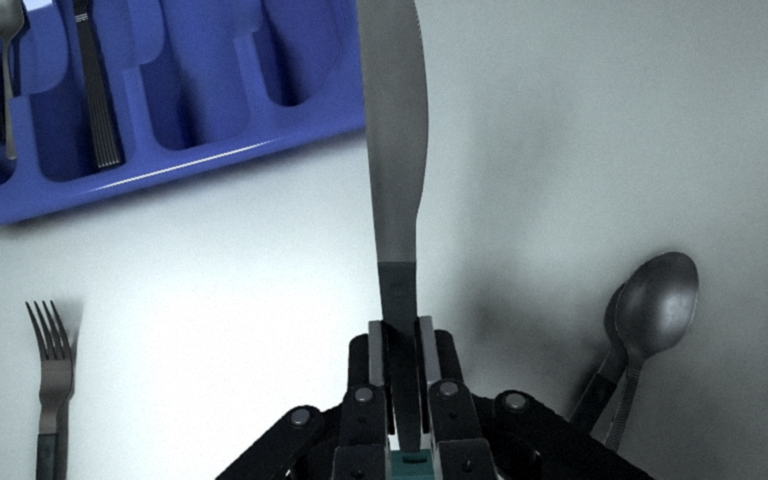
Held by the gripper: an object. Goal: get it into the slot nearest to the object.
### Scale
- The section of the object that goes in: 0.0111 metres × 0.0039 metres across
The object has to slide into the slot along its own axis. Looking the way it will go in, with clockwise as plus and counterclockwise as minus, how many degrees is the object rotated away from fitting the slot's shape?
+5.2°
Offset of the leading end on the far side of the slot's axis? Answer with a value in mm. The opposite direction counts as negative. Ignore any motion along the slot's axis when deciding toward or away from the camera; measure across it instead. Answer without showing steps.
0.4
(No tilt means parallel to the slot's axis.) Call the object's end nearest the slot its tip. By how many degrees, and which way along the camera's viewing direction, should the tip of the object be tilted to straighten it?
9.3° toward the camera
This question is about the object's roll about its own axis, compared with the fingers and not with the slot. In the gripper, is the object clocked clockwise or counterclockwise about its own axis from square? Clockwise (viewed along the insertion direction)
Clockwise
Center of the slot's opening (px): (414,459)
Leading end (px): (410,450)
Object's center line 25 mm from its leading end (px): (408,418)
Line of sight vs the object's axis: 31.4 degrees
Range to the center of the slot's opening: 25.0 cm
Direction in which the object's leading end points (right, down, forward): [0.07, 0.82, 0.57]
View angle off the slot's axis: 39.8 degrees
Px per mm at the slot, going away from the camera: 1.8
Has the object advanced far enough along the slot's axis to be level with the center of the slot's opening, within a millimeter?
No
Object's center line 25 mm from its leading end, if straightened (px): (407,411)
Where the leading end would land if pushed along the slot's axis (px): (410,459)
